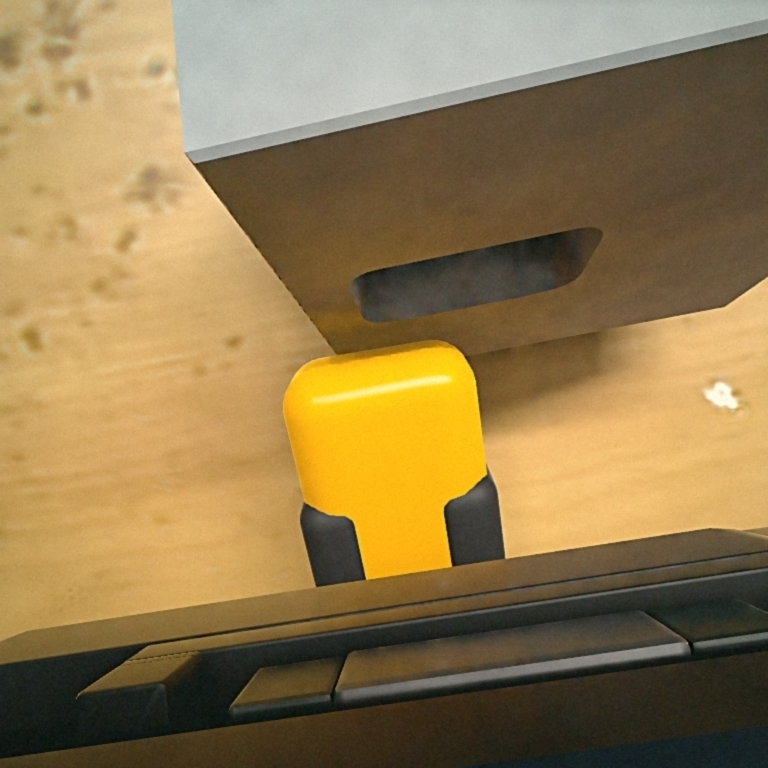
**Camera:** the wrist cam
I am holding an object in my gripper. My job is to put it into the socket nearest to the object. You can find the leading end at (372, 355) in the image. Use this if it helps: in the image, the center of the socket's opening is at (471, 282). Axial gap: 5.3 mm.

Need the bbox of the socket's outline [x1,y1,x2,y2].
[343, 221, 612, 327]
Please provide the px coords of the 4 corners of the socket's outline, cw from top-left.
(343, 276), (612, 221), (573, 286), (367, 327)
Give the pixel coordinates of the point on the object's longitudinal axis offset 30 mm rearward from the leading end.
(402, 520)
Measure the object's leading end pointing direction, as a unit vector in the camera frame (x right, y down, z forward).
[-0.17, -0.94, -0.30]
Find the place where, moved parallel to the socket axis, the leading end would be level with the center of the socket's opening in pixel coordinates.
(367, 323)
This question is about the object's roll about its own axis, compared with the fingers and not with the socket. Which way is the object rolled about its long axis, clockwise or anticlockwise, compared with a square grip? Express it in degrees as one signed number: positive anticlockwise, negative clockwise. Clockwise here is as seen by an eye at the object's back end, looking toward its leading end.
0
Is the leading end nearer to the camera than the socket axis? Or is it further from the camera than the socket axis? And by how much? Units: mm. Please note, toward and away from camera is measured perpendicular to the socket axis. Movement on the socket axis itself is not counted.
further, 8 mm
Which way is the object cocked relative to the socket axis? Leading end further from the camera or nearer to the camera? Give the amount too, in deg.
nearer, 31°
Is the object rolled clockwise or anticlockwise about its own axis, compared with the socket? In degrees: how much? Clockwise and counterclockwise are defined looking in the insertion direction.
clockwise, 2°
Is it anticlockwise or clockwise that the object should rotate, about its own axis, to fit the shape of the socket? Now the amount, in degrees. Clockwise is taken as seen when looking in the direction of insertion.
anticlockwise, 2°
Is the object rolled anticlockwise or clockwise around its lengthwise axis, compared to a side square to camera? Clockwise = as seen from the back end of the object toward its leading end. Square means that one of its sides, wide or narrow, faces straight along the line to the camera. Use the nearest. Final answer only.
anticlockwise
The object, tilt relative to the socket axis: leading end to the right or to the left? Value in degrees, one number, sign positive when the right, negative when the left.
2
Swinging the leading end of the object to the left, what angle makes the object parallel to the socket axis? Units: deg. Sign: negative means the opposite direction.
2
